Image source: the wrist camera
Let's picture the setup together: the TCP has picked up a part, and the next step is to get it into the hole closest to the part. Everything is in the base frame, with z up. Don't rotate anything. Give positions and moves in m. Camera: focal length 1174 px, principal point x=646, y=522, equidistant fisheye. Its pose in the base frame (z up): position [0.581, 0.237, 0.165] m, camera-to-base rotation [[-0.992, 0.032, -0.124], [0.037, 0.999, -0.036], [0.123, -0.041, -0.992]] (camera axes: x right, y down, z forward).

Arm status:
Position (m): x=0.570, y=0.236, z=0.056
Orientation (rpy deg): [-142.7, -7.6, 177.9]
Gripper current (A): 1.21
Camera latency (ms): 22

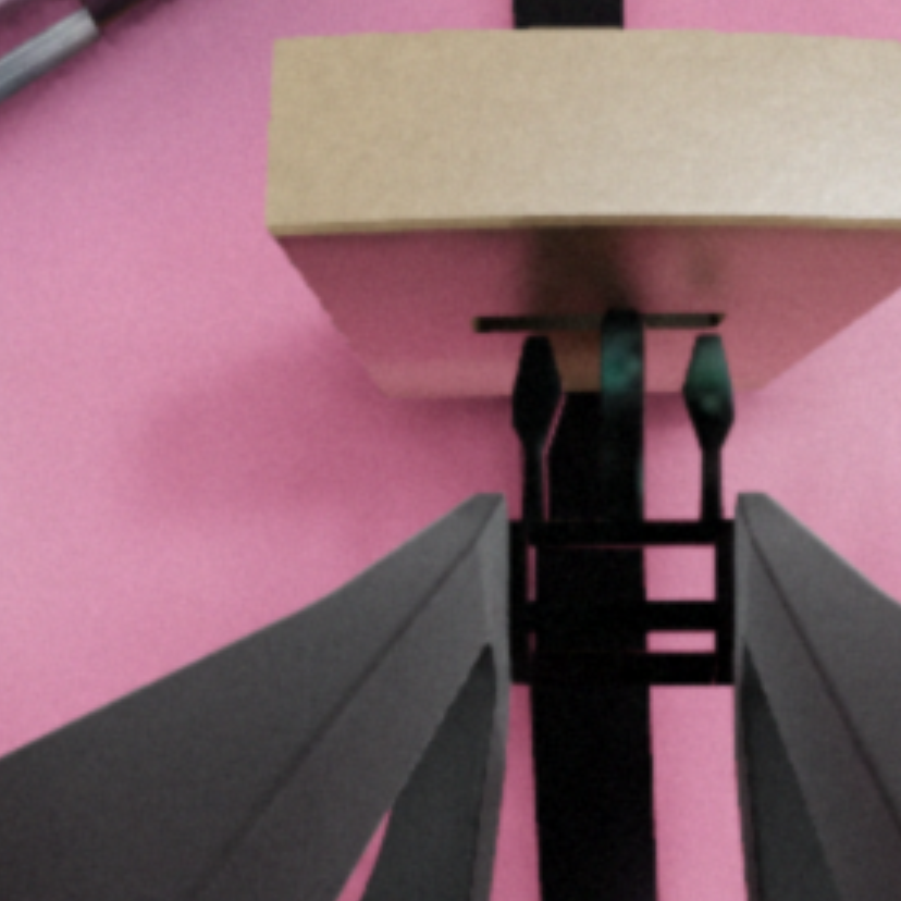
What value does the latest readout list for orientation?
[-142.7, -7.6, 177.9]
